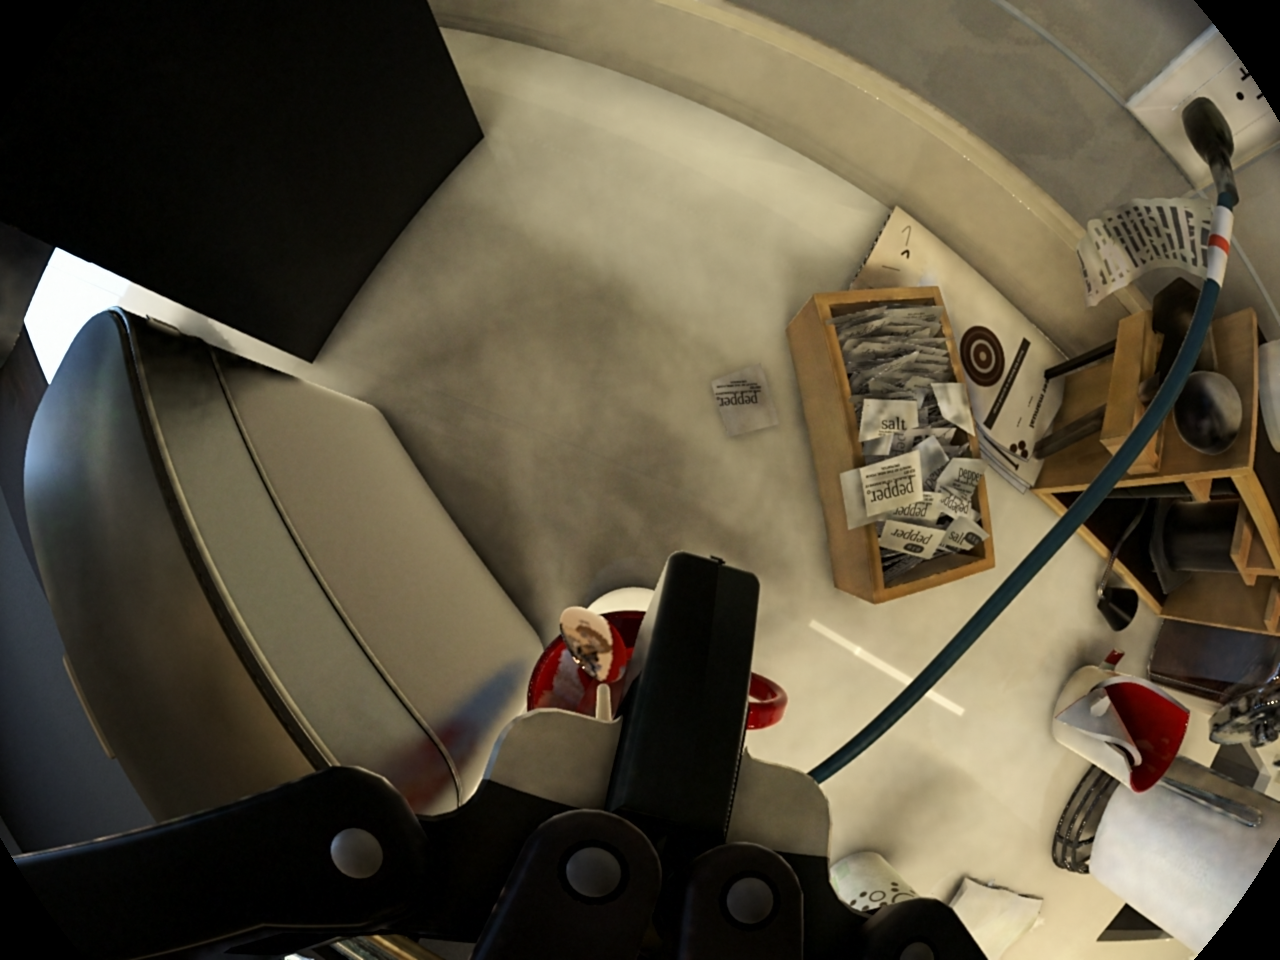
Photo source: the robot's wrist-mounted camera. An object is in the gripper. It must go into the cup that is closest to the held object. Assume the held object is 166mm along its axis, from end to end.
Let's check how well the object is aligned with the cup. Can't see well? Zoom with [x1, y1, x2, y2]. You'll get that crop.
[380, 410, 880, 910]
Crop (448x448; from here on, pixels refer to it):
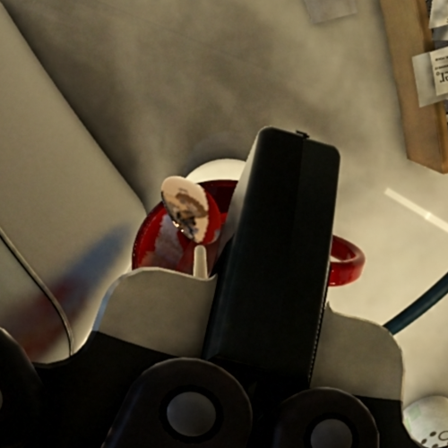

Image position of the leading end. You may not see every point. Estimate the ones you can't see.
(200, 249)

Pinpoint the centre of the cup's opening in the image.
(225, 270)

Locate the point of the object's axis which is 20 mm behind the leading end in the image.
(200, 259)

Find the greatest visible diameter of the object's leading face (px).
11

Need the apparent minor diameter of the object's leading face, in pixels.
10

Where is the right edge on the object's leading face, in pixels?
(205, 250)

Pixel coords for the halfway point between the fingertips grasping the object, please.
(287, 173)

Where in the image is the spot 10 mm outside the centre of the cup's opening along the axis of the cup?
(224, 279)

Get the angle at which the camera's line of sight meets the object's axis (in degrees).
12

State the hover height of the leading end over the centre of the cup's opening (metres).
0.007

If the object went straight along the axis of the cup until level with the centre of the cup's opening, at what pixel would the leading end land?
(201, 244)

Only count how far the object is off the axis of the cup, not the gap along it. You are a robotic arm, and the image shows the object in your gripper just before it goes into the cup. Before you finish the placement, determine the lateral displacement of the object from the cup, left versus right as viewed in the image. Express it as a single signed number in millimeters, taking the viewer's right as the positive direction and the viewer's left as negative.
-13 mm

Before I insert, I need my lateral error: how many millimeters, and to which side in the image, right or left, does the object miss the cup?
13 mm, left

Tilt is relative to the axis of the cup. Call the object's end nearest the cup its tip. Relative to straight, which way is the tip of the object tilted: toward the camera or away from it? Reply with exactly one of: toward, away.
away

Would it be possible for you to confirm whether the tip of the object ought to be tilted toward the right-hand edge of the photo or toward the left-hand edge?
It ought to be tilted toward the right-hand edge.

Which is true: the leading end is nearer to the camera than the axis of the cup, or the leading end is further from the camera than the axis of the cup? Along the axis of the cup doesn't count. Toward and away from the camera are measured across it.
nearer

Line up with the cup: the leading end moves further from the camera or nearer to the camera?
further
